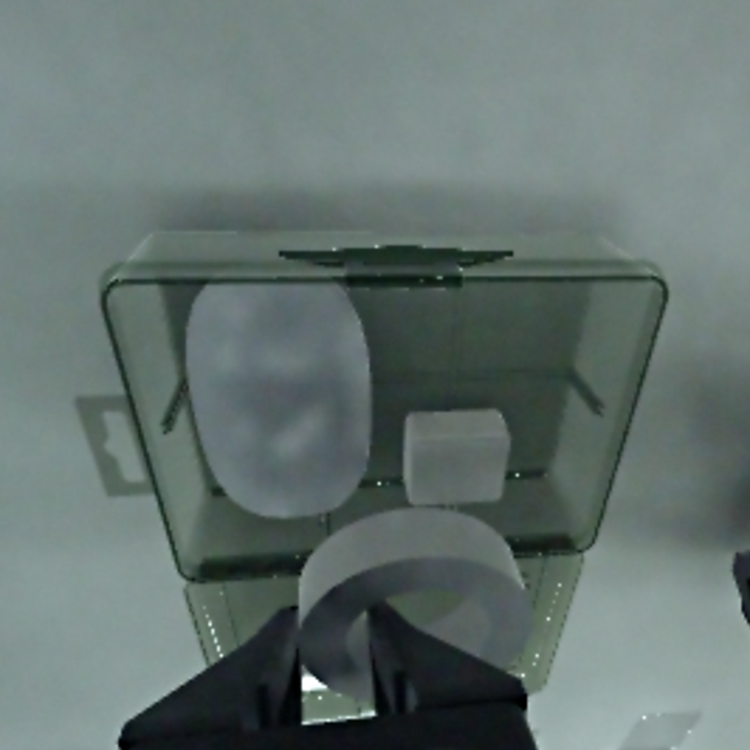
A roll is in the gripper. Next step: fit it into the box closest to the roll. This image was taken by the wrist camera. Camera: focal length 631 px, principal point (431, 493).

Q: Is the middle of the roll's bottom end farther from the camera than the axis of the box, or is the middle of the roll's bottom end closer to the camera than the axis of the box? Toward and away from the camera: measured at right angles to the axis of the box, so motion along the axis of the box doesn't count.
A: Farther
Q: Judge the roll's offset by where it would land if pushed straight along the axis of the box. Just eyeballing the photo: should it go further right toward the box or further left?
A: It should go further right.
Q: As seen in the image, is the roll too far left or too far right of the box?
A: Too far left
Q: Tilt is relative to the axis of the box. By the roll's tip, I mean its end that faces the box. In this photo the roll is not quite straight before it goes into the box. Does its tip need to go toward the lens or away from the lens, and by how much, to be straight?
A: Toward the lens, 3°
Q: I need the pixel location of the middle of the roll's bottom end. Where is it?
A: (409, 586)
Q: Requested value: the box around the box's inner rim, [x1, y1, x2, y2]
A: [99, 279, 670, 582]
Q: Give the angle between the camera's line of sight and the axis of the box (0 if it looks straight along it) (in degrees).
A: 36
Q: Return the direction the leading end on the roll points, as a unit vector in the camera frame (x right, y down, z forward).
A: [-0.16, -0.59, 0.79]
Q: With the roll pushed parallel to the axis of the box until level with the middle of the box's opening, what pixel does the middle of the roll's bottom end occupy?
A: (396, 508)
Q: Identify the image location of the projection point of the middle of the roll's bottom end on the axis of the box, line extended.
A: (415, 523)
